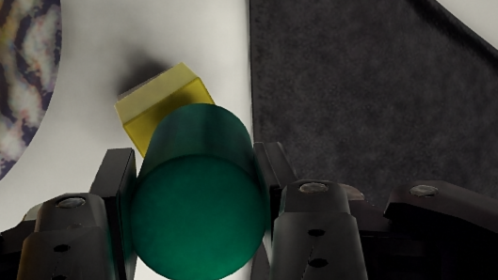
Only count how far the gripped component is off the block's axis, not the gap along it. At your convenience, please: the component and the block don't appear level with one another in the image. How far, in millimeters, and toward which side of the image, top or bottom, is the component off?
Toward the top, 1.7 mm
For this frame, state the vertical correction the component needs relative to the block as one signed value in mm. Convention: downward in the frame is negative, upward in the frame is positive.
-1.7 mm
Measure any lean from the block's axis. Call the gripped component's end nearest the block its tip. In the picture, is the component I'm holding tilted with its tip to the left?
No
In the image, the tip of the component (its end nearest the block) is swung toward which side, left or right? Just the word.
right
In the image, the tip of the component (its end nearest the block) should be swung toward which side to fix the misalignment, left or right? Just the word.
left
